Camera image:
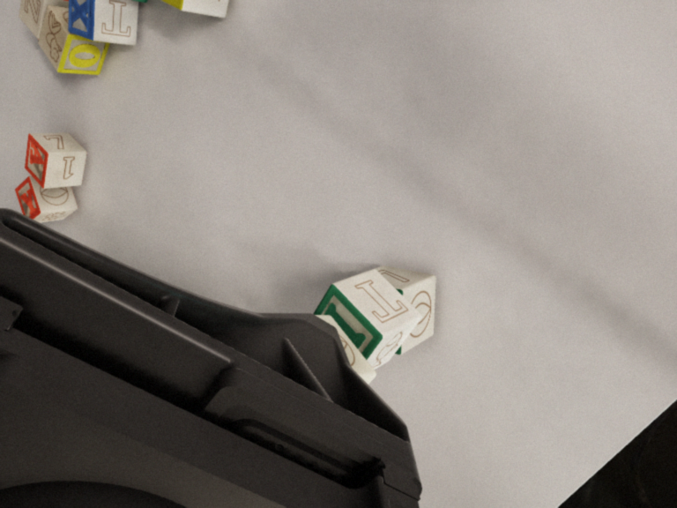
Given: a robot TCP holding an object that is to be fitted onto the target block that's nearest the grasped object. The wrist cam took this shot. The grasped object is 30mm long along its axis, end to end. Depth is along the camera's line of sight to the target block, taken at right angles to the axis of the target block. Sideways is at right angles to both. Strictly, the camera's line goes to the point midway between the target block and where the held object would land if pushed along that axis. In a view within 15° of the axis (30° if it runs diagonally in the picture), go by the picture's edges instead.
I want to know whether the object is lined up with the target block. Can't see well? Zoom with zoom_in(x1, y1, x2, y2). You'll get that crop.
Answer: zoom_in(210, 220, 460, 470)
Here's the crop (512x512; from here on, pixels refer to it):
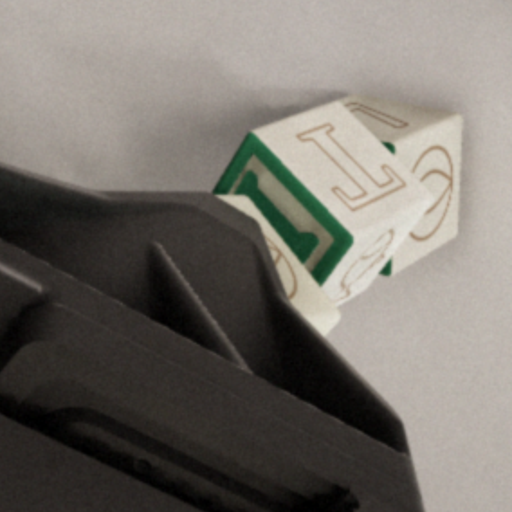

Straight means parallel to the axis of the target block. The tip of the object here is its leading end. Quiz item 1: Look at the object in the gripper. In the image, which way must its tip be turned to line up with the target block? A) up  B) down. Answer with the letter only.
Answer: A

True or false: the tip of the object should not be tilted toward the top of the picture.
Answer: False

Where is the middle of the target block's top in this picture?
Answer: (264, 236)

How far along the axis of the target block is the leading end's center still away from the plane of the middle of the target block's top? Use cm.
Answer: 1.3 cm

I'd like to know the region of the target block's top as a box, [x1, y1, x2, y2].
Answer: [183, 128, 356, 342]

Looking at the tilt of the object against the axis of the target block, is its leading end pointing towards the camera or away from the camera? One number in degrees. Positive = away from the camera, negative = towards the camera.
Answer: 12

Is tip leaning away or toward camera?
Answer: away

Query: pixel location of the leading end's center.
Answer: (246, 308)

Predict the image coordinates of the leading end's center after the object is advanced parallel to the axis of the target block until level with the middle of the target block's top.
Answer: (288, 285)

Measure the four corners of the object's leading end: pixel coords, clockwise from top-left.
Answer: (247, 192), (346, 315), (245, 427), (156, 301)

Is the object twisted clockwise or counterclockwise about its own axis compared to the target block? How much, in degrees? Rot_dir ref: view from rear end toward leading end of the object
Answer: 0°
